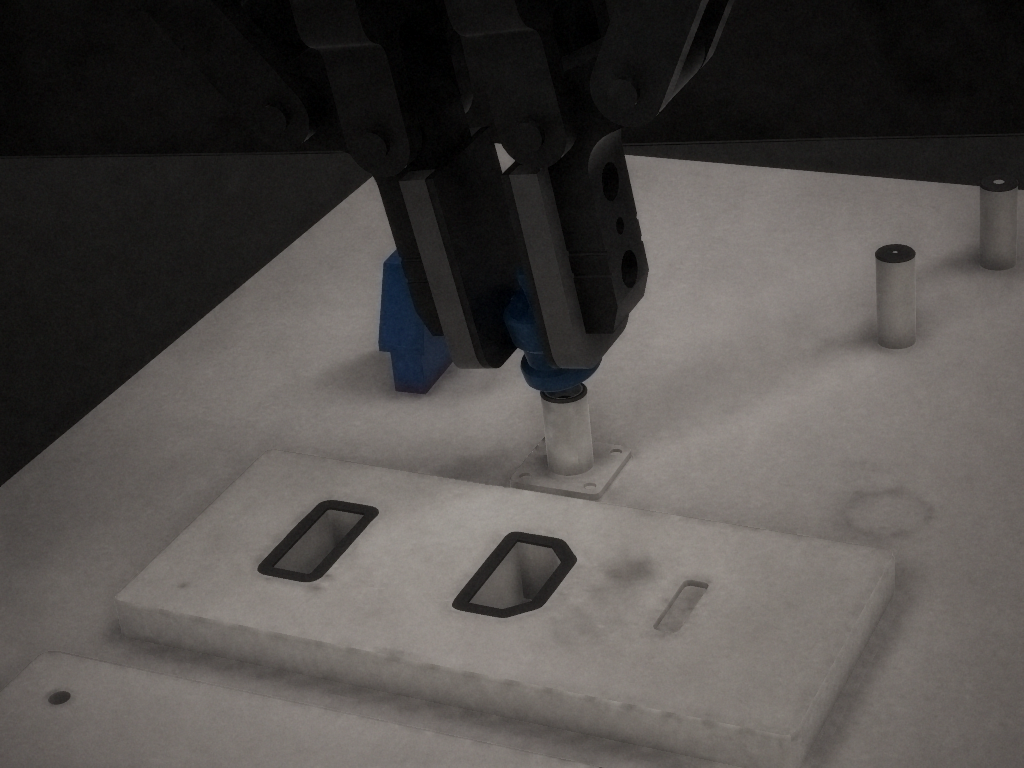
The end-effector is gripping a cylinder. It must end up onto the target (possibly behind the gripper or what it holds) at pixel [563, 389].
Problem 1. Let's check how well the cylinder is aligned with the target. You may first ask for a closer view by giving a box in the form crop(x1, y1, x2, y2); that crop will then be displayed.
crop(490, 300, 610, 420)
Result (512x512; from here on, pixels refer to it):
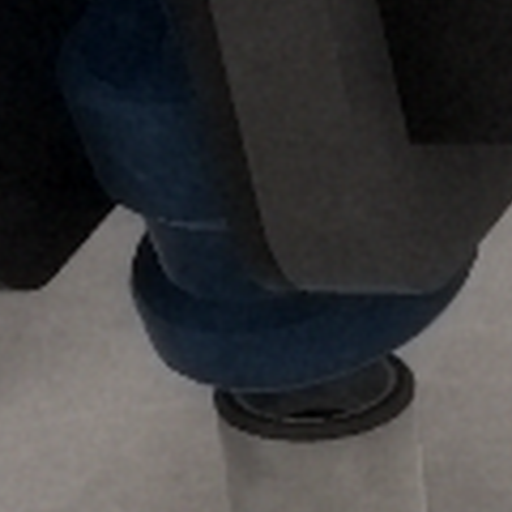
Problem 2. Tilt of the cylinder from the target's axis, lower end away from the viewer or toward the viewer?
away
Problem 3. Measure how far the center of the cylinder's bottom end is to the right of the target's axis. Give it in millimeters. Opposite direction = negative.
0.6
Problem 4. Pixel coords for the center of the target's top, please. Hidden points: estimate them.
(312, 381)
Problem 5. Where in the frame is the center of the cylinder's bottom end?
(317, 288)
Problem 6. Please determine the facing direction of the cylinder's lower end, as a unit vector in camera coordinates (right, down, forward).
[0.32, 0.75, 0.58]
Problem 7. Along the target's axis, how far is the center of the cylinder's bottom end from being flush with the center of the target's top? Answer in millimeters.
3.1 mm
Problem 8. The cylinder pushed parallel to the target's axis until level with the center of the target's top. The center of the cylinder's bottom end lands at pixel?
(323, 353)
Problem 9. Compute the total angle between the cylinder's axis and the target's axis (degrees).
16 degrees
